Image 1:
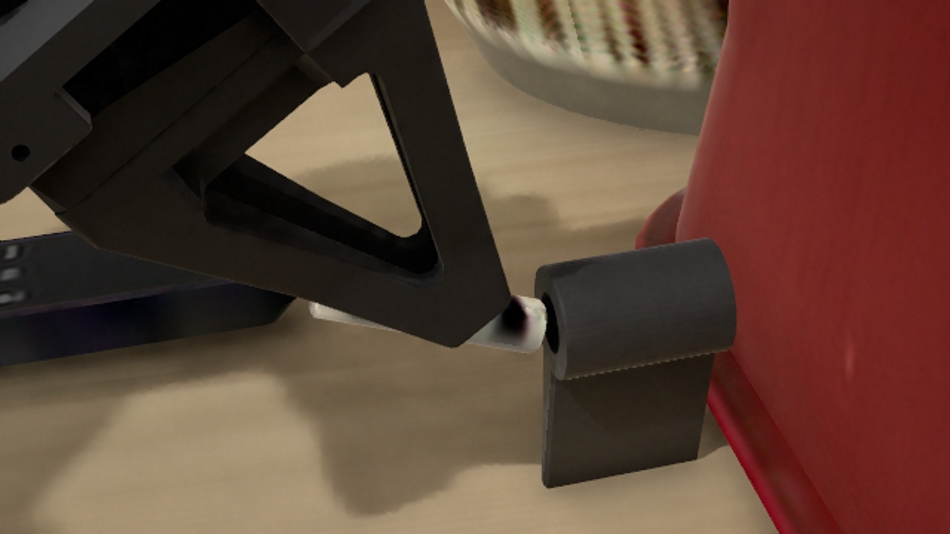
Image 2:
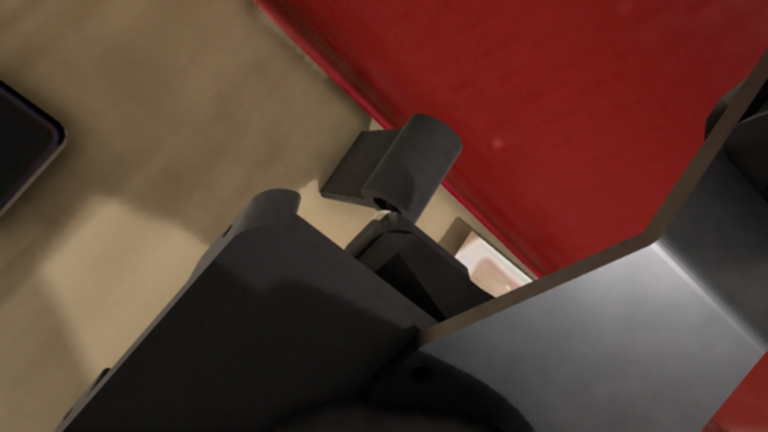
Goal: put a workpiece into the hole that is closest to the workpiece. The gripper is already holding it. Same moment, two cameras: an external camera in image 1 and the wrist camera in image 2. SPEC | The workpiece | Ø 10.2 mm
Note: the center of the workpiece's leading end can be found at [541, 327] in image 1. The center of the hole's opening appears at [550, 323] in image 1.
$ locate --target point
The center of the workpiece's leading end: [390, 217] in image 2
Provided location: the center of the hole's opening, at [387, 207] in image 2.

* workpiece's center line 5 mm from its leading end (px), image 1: [516, 323]
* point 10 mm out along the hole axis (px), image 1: [499, 332]
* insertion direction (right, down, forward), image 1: [0.97, -0.16, 0.19]
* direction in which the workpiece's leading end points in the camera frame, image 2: [0.36, -0.73, 0.58]
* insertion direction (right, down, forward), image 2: [0.52, -0.81, 0.27]
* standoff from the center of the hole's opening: 2.4 mm
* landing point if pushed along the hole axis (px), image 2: [394, 211]
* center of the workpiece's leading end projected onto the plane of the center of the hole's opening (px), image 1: [553, 325]
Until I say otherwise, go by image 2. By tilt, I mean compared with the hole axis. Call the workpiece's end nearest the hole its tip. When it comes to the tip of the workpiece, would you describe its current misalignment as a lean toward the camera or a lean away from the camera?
Away
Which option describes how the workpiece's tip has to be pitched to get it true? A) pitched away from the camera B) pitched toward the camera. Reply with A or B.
B
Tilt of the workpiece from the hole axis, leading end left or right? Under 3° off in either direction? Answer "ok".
left
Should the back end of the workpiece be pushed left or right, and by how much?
Left, 6°
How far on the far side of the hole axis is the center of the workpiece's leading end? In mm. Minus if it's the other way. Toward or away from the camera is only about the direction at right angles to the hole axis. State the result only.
0.0
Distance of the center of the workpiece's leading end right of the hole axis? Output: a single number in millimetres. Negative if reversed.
2.6
